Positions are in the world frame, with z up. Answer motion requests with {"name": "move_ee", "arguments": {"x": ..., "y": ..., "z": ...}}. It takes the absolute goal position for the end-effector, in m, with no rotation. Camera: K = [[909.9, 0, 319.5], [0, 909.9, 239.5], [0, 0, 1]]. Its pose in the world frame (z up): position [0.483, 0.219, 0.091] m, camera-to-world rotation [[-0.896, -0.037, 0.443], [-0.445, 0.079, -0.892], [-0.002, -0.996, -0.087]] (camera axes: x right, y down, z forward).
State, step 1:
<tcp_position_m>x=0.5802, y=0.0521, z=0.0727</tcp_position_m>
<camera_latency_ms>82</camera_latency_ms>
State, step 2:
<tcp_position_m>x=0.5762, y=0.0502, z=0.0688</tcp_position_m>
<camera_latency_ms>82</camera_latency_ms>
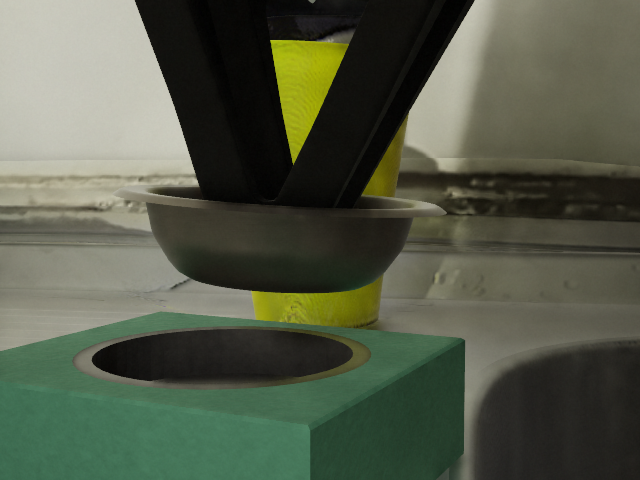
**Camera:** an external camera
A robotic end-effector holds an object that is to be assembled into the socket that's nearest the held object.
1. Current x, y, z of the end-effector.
x=0.5762, y=0.0502, z=0.0688
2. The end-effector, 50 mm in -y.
{"name": "move_ee", "arguments": {"x": 0.5762, "y": 0.0002, "z": 0.0688}}
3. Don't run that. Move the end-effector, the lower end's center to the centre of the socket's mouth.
{"name": "move_ee", "arguments": {"x": 0.5853, "y": 0.0568, "z": 0.0536}}
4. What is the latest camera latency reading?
82 ms
